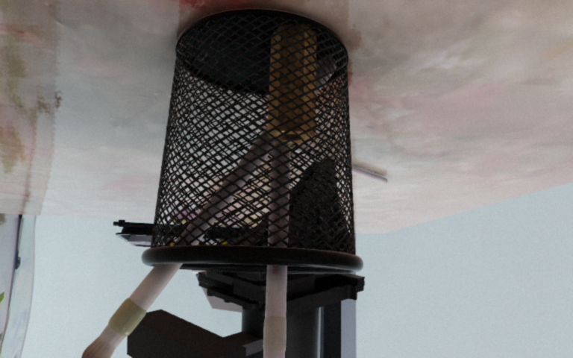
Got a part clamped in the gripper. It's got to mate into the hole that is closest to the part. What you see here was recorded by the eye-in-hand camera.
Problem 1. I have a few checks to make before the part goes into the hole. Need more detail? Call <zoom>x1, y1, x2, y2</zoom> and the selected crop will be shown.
<zoom>230, 110, 330, 210</zoom>
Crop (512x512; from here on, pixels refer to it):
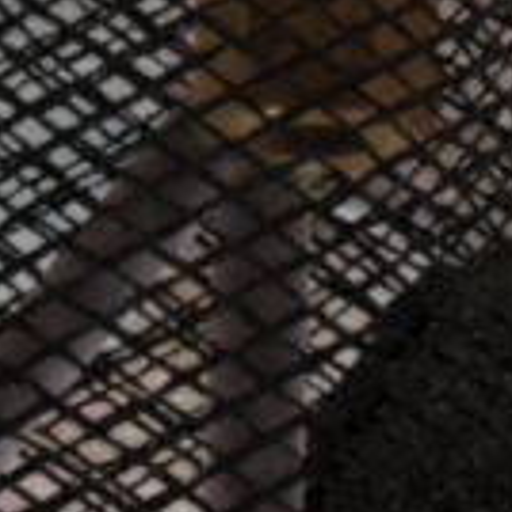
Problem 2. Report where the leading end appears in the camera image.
[264, 164]
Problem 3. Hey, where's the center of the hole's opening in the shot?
[313, 142]
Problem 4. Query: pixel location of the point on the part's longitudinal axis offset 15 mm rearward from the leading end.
[258, 338]
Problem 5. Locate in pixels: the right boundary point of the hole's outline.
[369, 143]
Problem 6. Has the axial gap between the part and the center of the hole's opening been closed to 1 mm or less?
Yes
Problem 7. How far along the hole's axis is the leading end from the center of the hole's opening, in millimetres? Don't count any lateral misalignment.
0.8 mm
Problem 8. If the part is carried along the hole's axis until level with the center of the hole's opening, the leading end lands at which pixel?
[264, 153]
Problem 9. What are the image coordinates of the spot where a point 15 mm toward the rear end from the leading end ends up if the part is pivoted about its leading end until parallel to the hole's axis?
[257, 352]
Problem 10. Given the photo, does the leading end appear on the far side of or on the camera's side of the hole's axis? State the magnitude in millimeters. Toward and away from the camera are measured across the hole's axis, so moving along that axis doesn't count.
3.4 mm to the far side
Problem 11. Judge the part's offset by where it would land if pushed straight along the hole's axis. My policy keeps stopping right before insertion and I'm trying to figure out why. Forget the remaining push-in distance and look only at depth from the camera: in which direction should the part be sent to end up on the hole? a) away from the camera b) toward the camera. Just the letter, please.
b
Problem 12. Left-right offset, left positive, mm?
3.7 mm
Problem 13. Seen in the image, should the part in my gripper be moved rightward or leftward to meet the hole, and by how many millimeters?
Rightward, 3.7 mm
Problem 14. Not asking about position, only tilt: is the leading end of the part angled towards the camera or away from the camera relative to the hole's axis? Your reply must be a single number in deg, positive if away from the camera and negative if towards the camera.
12
